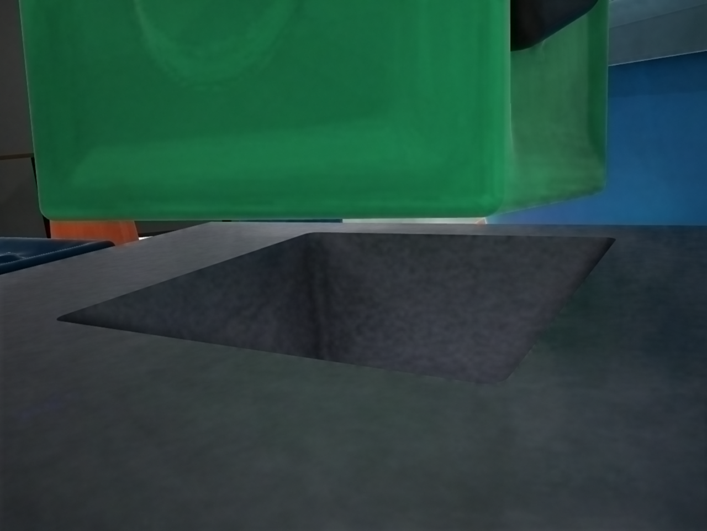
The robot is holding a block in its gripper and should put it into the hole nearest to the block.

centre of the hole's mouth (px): [362, 274]
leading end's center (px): [354, 207]
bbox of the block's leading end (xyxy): [34, 194, 608, 222]
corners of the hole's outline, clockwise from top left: [49, 319], [310, 232], [618, 237], [501, 386]
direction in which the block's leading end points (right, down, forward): [0.04, 0.99, 0.13]
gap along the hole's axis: 9.0 mm
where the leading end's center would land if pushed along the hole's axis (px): [360, 273]
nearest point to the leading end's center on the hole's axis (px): [356, 207]

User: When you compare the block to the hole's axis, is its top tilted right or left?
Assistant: right

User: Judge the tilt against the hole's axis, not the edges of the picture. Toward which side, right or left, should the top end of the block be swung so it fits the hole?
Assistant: left

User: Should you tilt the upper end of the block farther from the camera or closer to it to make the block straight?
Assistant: closer

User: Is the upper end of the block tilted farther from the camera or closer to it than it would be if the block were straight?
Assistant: farther

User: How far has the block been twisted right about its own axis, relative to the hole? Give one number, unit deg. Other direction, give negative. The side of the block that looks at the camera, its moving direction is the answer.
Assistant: 1

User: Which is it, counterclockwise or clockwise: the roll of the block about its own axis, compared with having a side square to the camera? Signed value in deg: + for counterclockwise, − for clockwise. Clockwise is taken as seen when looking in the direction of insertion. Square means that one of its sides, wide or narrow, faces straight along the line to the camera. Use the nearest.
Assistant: -30
